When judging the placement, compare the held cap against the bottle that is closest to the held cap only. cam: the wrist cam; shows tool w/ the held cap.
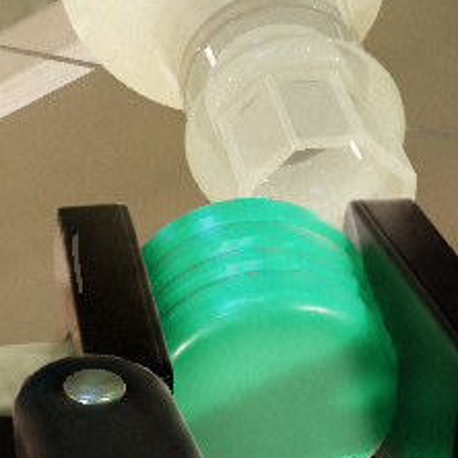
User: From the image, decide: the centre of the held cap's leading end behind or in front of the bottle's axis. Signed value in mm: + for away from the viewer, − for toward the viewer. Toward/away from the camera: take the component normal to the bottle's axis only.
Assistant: 1
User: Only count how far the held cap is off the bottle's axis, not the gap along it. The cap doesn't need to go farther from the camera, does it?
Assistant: No, it doesn't.
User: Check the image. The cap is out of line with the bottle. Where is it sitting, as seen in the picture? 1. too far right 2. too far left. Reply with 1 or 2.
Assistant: 2
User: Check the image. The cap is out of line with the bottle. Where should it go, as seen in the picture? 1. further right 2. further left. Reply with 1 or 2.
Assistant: 1
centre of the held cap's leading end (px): (240, 295)
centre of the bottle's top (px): (325, 213)
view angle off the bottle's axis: 36 degrees
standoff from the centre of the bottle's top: 8 mm
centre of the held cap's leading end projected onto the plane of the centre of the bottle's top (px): (228, 252)
